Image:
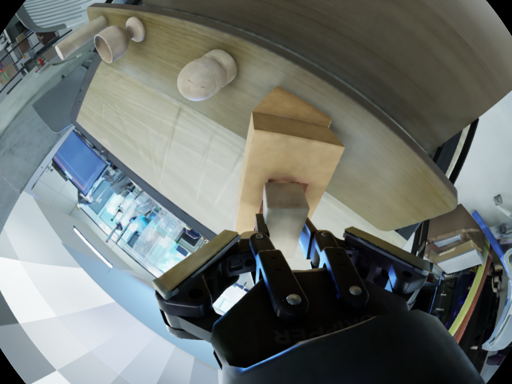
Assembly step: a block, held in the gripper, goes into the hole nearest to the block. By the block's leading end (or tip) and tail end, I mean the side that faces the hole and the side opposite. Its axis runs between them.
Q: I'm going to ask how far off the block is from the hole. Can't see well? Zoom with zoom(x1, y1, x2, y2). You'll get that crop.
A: zoom(220, 140, 340, 260)
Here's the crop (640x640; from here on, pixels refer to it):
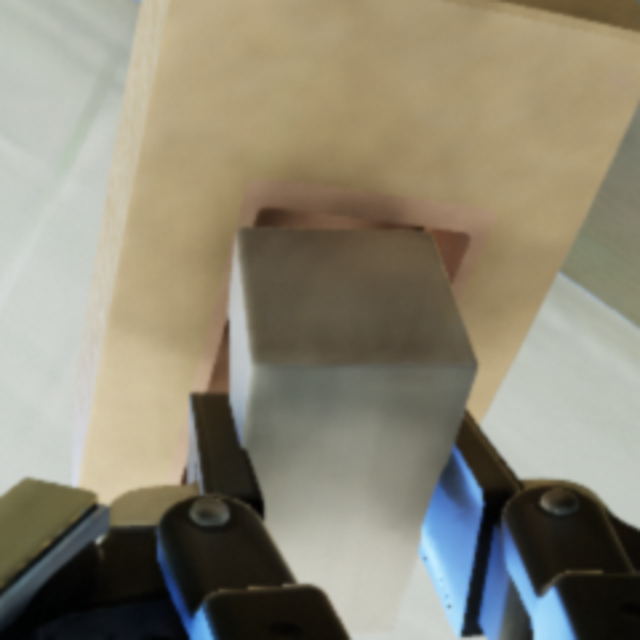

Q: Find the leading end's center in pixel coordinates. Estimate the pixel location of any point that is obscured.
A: (309, 381)

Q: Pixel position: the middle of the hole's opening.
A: (313, 374)

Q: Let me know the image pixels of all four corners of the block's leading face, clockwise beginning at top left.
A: (234, 224), (433, 228), (367, 502), (207, 503)

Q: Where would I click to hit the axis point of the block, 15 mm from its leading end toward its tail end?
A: (322, 449)

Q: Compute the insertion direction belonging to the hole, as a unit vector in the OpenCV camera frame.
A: [-0.05, -0.65, 0.76]

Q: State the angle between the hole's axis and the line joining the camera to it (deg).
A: 46

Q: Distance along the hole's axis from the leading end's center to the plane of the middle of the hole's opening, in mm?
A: 6.2 mm

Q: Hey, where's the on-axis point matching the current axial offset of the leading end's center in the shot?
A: (318, 401)

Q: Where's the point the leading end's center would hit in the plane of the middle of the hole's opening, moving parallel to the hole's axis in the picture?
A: (305, 354)

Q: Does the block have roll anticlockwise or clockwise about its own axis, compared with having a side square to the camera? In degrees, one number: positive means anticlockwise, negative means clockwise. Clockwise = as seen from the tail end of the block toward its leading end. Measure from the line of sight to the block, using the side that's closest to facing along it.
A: -15

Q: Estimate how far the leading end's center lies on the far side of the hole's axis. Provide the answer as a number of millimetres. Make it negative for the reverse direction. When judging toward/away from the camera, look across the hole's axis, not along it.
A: -5.1

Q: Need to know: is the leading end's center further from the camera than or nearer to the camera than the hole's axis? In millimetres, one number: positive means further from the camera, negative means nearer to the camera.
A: -5.1

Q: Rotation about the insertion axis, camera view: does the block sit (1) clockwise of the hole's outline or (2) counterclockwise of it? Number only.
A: 2
